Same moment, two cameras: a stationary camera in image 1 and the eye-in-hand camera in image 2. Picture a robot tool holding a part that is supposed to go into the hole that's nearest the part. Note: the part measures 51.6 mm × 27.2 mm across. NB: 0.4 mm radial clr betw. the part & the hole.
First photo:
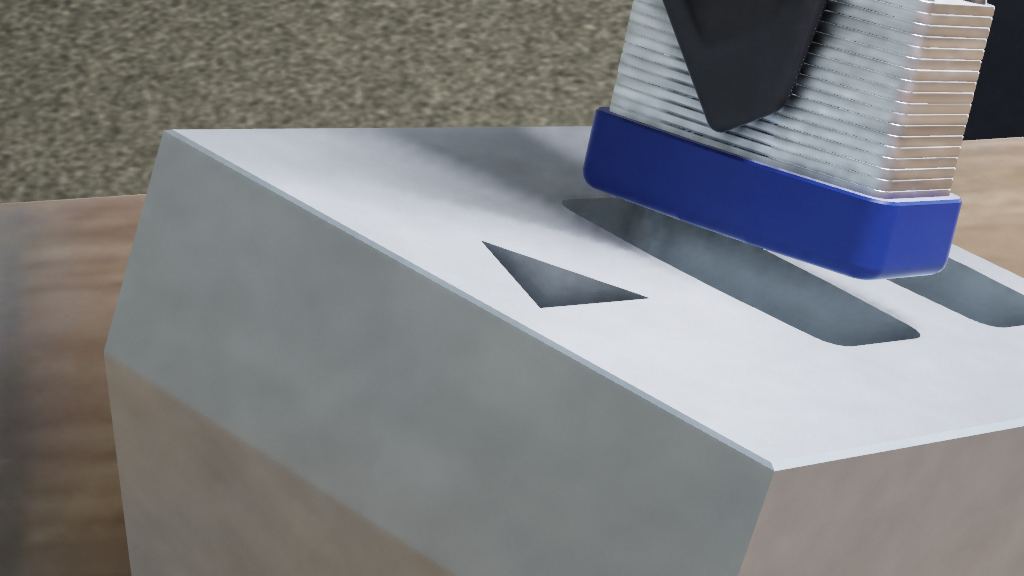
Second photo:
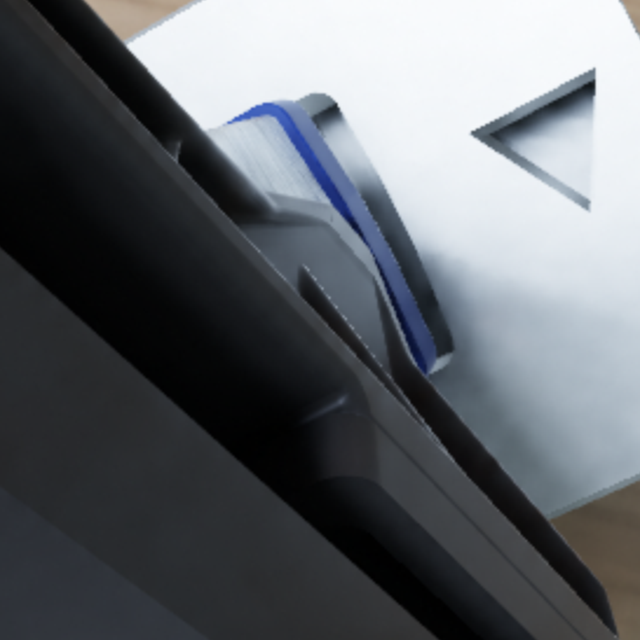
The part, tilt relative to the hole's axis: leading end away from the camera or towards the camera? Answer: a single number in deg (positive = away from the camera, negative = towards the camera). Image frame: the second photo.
1
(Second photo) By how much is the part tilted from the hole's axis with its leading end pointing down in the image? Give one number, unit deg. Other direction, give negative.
-7
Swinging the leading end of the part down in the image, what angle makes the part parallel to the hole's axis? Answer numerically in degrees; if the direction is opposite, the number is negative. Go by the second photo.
7
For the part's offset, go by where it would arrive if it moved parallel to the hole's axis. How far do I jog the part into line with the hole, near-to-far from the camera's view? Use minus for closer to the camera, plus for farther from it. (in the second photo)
-2 mm
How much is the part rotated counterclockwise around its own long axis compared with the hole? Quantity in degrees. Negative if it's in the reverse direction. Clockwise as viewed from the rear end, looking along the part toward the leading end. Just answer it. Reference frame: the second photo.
1
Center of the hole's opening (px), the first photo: (738, 267)
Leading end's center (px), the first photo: (758, 230)
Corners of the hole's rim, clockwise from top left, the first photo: (545, 200), (657, 195), (935, 336), (831, 348)
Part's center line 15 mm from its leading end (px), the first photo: (782, 129)
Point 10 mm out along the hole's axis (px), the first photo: (760, 203)
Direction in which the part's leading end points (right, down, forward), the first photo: [-0.20, 0.96, 0.21]
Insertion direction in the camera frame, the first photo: [-0.29, 0.92, 0.28]
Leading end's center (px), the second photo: (310, 258)
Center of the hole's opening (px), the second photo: (329, 251)
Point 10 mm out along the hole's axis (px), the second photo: (311, 257)
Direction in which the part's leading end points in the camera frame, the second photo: [0.17, -0.07, 0.98]
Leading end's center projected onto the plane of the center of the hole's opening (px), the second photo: (321, 254)
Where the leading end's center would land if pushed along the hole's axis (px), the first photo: (746, 267)
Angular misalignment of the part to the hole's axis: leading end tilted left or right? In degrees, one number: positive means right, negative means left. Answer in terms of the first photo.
6
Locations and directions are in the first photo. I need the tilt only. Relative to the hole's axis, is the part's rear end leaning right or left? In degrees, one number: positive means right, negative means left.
-6
